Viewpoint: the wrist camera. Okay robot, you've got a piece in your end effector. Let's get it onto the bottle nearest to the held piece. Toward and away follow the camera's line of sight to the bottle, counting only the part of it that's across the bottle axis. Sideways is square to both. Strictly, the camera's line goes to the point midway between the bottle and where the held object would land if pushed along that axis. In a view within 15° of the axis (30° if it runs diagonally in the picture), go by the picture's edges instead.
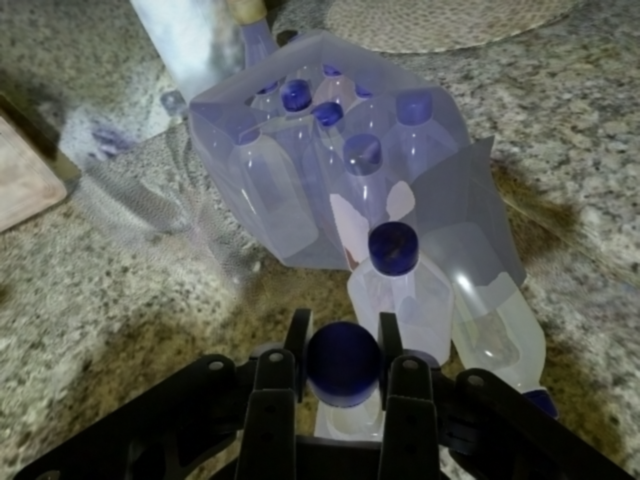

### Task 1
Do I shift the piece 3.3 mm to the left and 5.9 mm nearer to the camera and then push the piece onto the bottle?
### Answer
No. Swing the piece's rear end 8° to the left and 5° further from the camera, pivoting on its leading end. Then make that move, and guide it straight on.
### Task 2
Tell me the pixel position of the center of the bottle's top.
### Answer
(351, 403)
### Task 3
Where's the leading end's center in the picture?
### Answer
(342, 371)
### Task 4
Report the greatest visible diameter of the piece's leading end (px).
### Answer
73 px
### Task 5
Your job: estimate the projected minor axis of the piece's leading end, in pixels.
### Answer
71 px
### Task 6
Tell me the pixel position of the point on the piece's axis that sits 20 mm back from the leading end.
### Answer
(342, 353)
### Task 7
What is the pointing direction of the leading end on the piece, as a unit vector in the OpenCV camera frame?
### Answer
[0.06, 0.62, 0.78]
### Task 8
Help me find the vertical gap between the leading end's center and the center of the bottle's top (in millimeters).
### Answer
22.7 mm
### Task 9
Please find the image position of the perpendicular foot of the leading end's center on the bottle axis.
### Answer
(342, 387)
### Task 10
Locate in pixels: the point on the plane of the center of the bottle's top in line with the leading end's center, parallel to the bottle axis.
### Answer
(351, 388)
